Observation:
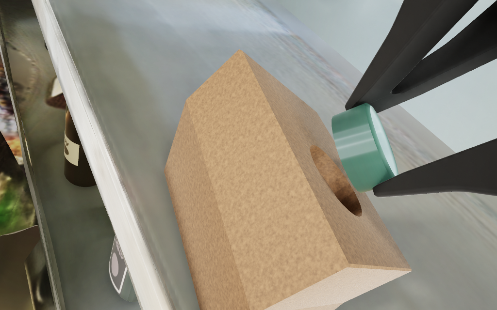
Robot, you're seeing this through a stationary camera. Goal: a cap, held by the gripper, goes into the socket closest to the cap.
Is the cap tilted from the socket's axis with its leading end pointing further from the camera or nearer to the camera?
further
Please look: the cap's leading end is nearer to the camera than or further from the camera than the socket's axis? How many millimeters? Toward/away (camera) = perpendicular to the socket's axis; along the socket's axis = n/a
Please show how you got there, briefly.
Leading end at (348, 153), socket at (336, 179)
Gap along the axis ≈ 8.9 mm
Pushed straight in, it lands at (327, 167)
Its miss has a component of 0.8 px nearer to the camera
Scale that way ≈ 0.65 px/mm
Offset = 0.8 / 0.65 = 1.2 mm
Answer: 1.2 mm nearer
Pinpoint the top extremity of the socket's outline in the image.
(311, 144)
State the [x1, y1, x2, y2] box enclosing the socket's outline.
[309, 144, 362, 216]
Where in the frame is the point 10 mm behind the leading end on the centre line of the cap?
(378, 143)
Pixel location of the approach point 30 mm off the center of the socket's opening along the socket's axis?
(415, 128)
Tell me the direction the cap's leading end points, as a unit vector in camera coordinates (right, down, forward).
[-0.82, 0.32, 0.47]
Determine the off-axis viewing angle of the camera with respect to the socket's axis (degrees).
77
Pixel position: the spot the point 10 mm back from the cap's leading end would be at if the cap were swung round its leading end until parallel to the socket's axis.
(374, 136)
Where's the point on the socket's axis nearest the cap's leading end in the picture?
(358, 165)
